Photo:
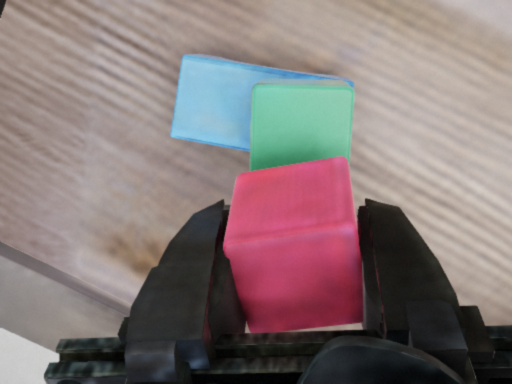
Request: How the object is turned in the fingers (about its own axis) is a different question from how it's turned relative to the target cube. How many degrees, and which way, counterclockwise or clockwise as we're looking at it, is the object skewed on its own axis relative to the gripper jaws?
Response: 6 degrees counterclockwise
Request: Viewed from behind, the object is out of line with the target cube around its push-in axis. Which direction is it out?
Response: Counterclockwise
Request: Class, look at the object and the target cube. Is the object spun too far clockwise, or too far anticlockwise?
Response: anticlockwise
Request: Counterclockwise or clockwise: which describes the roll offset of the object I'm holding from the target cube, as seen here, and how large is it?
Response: Counterclockwise, 12°.
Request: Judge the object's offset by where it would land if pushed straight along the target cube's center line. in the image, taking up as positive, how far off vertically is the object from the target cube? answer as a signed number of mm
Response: -18.1 mm
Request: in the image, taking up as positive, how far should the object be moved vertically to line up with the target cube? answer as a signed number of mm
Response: +18.1 mm
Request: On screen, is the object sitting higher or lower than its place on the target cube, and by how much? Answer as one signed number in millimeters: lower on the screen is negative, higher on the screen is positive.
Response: -18.1 mm
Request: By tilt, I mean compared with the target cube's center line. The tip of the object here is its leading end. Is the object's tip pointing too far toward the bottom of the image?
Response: No
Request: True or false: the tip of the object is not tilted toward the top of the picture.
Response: False
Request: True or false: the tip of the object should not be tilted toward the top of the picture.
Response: True
